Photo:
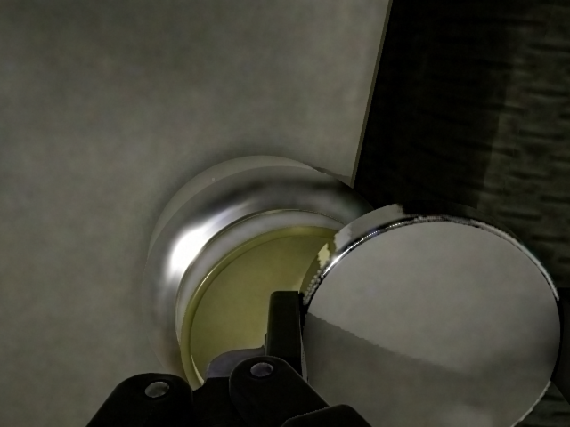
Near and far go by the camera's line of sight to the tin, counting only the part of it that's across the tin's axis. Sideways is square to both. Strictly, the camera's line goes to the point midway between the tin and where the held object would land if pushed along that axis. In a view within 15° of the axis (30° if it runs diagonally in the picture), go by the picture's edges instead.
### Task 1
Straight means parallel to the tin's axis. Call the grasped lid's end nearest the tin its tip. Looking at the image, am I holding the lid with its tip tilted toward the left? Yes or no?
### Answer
No
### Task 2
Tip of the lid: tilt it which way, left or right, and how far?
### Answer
11° to the left
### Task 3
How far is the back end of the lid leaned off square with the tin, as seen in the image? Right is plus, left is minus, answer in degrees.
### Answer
-11°
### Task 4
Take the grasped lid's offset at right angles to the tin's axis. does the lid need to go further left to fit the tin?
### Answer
yes
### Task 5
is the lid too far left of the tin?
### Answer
no
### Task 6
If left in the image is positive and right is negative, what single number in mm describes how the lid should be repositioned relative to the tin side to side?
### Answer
+28.3 mm
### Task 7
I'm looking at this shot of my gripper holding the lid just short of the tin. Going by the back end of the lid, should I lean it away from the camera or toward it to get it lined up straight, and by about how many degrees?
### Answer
Away from the camera, 8°
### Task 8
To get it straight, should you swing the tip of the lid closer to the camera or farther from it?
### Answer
closer
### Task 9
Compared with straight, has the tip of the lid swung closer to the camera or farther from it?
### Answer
farther
